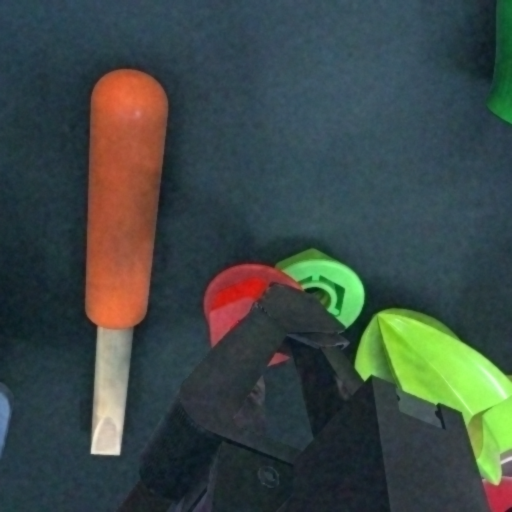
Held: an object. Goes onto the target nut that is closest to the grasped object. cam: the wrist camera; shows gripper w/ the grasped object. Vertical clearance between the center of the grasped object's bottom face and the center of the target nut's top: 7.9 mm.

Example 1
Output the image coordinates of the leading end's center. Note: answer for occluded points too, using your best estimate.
[258, 310]

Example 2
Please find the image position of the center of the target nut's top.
[312, 304]

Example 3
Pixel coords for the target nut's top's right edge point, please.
[365, 296]

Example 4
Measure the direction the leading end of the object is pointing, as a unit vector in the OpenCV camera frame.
[0.21, -0.50, 0.84]

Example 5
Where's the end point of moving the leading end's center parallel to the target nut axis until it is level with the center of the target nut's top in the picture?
[256, 294]

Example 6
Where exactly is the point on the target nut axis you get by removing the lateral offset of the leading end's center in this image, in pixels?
[316, 320]

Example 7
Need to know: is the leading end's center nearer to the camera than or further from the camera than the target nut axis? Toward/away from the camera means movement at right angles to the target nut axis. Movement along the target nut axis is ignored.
Nearer

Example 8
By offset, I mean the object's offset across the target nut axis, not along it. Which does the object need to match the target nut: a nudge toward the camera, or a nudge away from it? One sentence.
It needs a nudge away from the camera.

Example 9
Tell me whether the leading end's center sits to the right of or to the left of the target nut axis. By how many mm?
Left, 17.5 mm

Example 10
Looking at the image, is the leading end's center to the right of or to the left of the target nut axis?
Left

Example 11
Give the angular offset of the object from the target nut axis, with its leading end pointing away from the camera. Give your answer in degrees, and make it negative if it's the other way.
+6.8

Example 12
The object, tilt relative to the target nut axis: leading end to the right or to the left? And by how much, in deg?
Right, 14.5°
